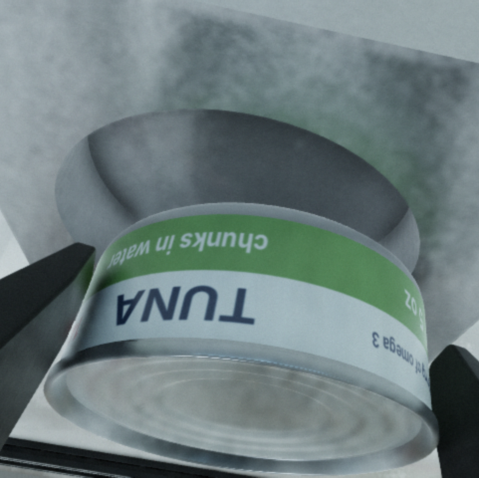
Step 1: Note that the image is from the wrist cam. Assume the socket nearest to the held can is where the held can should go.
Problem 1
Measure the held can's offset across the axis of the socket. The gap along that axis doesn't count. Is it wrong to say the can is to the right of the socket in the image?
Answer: No
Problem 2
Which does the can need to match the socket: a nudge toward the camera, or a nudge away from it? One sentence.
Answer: It needs a nudge toward the camera.
